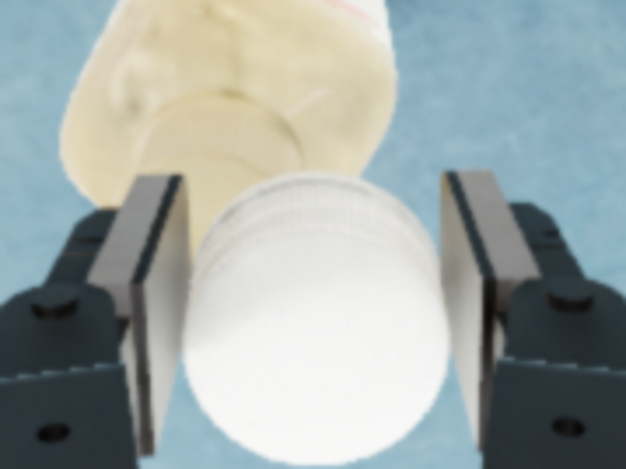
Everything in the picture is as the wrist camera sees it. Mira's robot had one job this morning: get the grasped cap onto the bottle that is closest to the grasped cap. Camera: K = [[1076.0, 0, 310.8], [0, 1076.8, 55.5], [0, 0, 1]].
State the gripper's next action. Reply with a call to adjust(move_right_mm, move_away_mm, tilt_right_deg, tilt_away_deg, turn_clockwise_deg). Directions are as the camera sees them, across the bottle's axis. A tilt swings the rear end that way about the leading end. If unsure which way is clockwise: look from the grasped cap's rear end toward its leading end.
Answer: adjust(-17.9, 1.8, 1, 8, 0)
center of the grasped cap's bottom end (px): (315, 288)
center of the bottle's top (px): (205, 237)
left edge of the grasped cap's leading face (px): (190, 277)
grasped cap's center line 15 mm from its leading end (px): (316, 338)
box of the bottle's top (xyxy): [108, 150, 302, 318]
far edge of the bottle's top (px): (200, 319)
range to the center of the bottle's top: 18.0 cm
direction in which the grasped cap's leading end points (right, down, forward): [0.00, -0.25, 0.97]
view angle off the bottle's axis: 32°
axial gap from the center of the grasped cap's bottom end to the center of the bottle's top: 15 mm
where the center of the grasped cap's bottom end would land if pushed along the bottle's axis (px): (315, 236)
